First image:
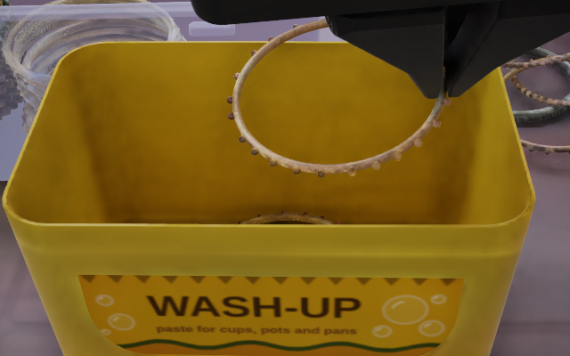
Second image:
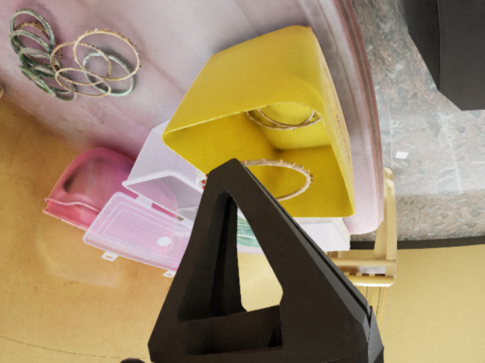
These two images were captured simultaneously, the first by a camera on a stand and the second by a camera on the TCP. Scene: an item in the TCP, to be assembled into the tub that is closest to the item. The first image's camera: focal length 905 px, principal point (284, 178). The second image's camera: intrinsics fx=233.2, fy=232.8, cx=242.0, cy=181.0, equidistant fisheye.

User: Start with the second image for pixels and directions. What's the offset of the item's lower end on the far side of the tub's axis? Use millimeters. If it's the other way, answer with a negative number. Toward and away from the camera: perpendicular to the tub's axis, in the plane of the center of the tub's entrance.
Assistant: -14.4
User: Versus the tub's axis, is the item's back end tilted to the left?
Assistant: No
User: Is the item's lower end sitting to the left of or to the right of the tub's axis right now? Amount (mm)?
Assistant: 10.5 mm left
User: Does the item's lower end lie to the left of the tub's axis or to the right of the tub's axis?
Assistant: Left
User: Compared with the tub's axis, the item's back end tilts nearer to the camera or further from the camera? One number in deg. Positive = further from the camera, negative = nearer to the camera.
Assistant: 1
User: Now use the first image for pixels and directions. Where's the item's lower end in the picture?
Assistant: (338, 93)
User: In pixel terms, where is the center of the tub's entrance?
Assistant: (270, 123)
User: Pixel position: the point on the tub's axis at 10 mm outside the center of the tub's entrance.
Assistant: (268, 91)
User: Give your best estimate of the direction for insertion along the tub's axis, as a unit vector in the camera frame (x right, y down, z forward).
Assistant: [0.03, 0.77, 0.63]
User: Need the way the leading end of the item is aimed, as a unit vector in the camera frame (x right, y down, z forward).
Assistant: [0.16, 0.63, 0.76]
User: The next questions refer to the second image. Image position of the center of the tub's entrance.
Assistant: (276, 184)
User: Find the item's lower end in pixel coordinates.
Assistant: (257, 183)
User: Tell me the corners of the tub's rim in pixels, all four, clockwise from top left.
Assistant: (155, 136), (313, 96), (355, 216), (262, 215)
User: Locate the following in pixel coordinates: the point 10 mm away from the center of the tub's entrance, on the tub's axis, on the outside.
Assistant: (274, 200)
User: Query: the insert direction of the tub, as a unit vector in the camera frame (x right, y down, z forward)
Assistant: [0.20, -0.90, 0.39]
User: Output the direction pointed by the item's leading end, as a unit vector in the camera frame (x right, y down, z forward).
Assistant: [-0.03, -0.92, 0.39]
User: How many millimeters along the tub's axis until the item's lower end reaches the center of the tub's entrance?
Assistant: 7.9 mm
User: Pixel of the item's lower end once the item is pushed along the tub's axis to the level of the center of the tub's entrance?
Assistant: (260, 170)
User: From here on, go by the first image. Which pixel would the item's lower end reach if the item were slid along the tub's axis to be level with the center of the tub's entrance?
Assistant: (338, 118)
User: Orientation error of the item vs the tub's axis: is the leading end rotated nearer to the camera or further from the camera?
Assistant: Further
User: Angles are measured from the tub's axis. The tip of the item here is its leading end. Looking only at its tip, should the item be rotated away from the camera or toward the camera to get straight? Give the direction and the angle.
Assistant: Toward the camera, 11°
